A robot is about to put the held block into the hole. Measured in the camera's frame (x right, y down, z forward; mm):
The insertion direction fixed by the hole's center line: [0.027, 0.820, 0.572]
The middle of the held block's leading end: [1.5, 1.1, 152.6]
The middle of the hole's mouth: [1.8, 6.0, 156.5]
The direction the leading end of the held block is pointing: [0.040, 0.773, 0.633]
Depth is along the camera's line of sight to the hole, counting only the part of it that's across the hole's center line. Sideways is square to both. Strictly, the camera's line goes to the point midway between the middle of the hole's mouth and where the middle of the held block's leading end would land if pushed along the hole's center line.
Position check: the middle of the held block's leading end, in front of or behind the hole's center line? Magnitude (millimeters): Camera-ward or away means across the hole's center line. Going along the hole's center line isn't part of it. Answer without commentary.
0.4 mm in front
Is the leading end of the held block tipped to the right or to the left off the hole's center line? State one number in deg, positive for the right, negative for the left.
1
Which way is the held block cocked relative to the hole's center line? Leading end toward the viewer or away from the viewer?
Away
